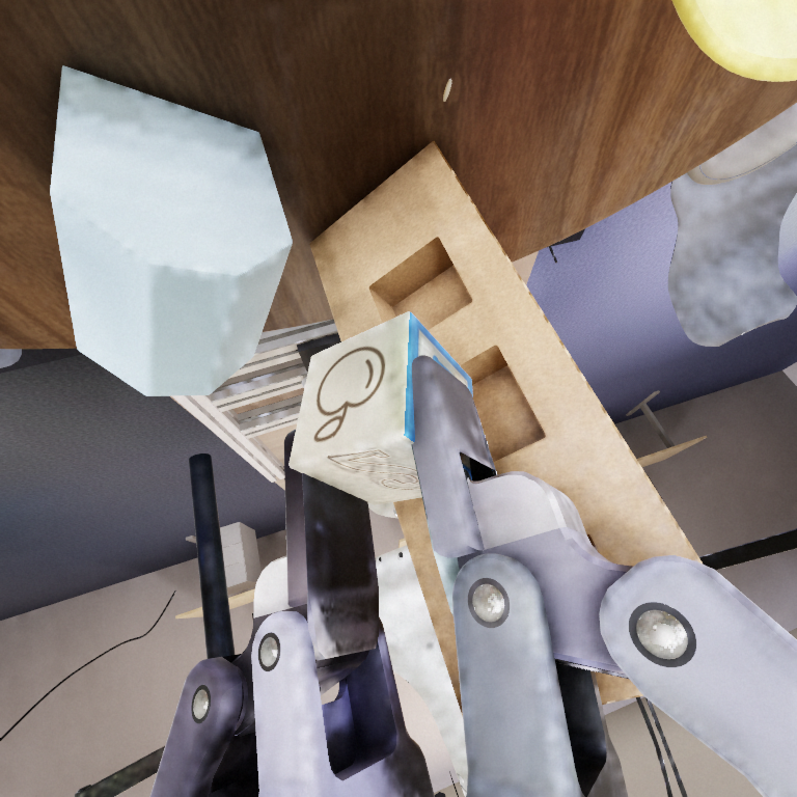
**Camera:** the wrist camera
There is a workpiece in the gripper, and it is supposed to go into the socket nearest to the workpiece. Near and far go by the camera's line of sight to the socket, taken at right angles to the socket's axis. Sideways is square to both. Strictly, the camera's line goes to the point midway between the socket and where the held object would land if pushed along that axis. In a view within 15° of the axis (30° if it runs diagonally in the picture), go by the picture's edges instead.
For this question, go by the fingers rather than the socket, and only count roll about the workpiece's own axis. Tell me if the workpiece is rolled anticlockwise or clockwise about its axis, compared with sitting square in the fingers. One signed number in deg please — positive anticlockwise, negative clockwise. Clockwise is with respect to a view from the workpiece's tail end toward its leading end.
-10
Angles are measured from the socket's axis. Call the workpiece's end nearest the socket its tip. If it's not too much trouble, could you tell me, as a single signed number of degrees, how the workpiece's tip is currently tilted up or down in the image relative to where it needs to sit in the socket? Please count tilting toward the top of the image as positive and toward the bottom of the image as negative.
-9°
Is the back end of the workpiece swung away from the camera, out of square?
Yes
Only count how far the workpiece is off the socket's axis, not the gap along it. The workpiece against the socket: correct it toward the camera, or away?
toward the camera
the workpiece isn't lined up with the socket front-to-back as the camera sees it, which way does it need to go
forward, toward the camera
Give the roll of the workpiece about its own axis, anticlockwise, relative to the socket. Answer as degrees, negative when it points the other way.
-15
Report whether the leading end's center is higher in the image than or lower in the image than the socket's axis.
lower
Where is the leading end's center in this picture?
x=423, y=442
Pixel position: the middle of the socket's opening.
x=471, y=413
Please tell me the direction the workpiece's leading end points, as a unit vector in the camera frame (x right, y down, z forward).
[0.57, 0.46, 0.68]
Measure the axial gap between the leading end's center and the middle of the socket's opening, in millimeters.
17.1
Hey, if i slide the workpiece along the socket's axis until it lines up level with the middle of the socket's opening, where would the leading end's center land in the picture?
x=449, y=451
